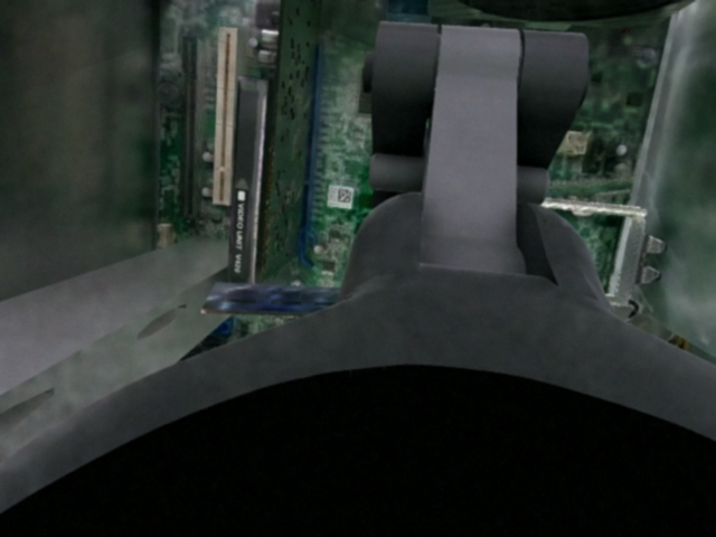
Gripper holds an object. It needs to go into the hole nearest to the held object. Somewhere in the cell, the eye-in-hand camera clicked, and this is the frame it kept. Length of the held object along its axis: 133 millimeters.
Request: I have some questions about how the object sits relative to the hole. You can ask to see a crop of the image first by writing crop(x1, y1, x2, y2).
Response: crop(120, 160, 400, 440)
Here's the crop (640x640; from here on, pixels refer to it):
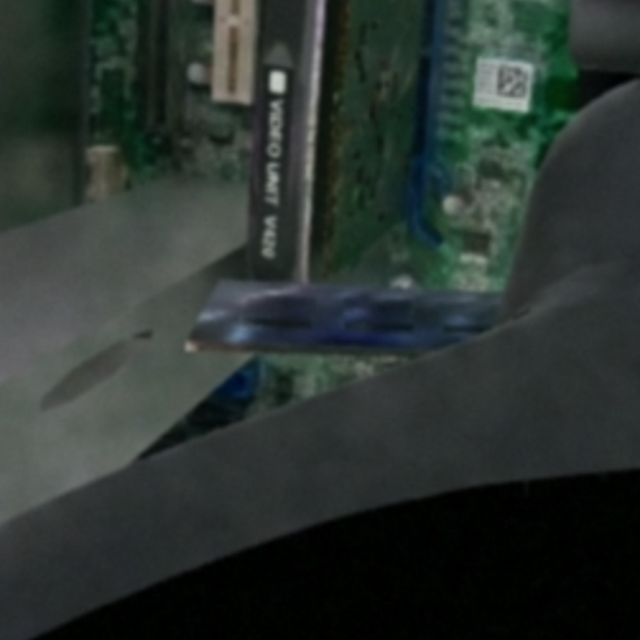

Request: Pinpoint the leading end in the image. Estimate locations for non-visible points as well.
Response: x=204, y=311

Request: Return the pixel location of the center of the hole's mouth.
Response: x=101, y=366

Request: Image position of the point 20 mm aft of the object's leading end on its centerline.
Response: x=349, y=317

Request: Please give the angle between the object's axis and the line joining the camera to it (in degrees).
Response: 83

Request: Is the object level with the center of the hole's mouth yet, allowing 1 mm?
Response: No

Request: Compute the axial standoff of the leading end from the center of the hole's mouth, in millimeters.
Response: 13.1

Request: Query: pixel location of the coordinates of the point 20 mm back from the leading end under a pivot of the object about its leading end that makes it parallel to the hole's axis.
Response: x=344, y=330

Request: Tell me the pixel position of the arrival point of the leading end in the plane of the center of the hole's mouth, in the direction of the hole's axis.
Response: x=114, y=299

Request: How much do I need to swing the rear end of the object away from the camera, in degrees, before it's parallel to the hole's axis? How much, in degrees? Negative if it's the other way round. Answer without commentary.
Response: -13

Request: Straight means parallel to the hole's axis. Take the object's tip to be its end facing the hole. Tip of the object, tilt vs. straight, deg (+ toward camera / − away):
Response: 13°

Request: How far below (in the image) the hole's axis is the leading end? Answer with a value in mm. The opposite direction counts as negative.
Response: -9.3

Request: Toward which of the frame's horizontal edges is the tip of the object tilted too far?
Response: Toward the bottom edge

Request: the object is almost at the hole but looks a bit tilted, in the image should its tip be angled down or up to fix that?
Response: its tip should be angled up.
